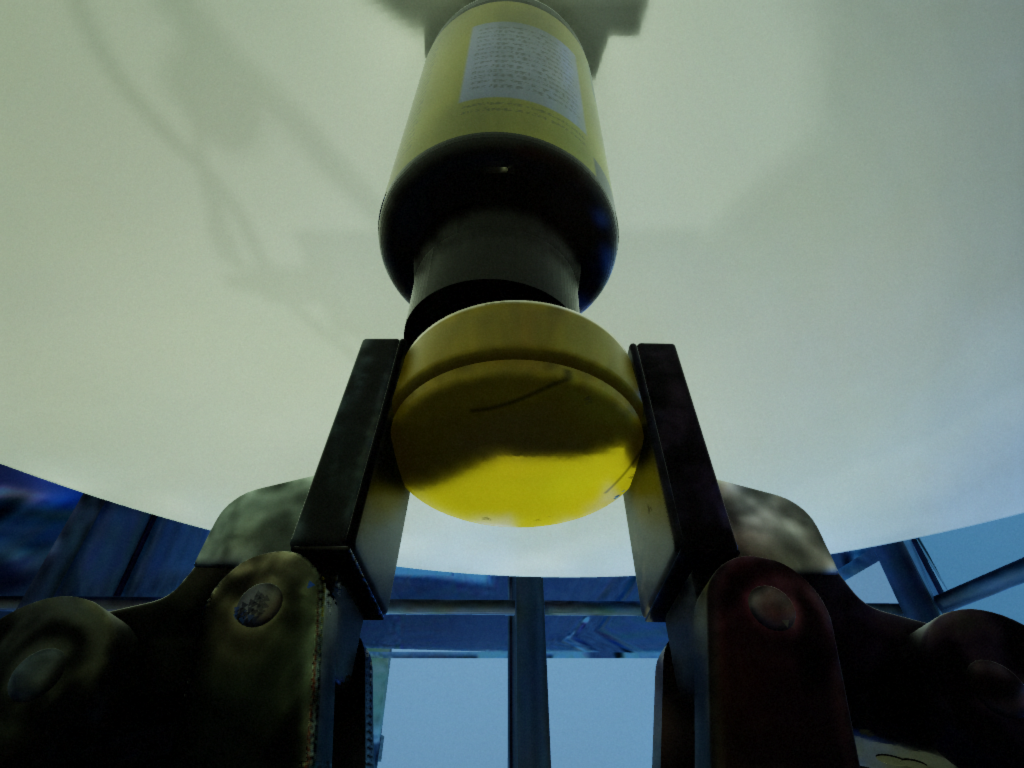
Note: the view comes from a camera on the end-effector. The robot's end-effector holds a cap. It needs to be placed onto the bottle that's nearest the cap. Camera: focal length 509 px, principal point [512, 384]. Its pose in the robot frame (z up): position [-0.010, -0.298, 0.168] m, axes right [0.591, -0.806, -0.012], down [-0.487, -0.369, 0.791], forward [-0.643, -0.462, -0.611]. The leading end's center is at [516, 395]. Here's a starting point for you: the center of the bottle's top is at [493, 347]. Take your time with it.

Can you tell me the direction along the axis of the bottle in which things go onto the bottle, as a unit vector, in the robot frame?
[0.00, 0.00, -1.00]
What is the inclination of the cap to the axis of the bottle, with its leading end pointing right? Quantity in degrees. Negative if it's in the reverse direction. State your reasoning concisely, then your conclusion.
Leading end at [516, 395]
10 mm back along its center line: [516, 441]
If it were straight, that would be at [516, 445]
The difference has a component of 0.4 px left
At about 6.28 px/mm, that's 0.4 / 6.28 = 0.1 mm
Its back end leans asin(0.1 / 10) = 1° that way, so its leading end points right
Answer: +1
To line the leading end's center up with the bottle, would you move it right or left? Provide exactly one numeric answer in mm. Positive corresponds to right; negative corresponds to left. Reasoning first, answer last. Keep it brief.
Leading end at [516, 395], bottle at [493, 347]
Gap along the axis ≈ 8.6 mm
Pushed straight on, it lands at [517, 357]
Its miss has a component of 23.9 px right
Scale that way ≈ 5.54 px/mm
Offset = 23.9 / 5.54 = 4.3 mm
Answer: -4.3
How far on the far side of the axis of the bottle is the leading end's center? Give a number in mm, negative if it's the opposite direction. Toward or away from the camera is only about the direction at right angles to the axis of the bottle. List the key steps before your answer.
Leading end at [516, 395], bottle at [493, 347]
Gap along the axis ≈ 8.6 mm
Pushed straight on, it lands at [517, 357]
Its miss has a component of 8.8 px to the far side
Scale that way ≈ 3.66 px/mm
Offset = 8.8 / 3.66 = 2.4 mm
Answer: +2.4
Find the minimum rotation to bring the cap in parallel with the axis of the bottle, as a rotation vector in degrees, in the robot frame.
[4, -5, 0]
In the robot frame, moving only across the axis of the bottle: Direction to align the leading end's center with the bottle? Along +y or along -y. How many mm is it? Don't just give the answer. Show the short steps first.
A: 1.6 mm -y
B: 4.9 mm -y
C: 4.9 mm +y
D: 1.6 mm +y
Move right ≈ -4.3 mm, along [0.57, -0.82, 0.00]
Move to the far side ≈ -2.4 mm, along [-0.82, -0.57, 0.00]
y: -4.3 × -0.82 + -2.4 × -0.57 = 4.9 mm
Answer: C
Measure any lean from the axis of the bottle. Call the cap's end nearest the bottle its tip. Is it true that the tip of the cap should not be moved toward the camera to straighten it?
No
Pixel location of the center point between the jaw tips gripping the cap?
[516, 379]
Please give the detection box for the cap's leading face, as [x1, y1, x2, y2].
[399, 300, 634, 463]
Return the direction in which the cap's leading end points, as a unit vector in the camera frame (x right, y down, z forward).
[0.02, -0.71, 0.70]
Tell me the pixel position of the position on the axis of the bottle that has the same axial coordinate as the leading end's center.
[491, 385]
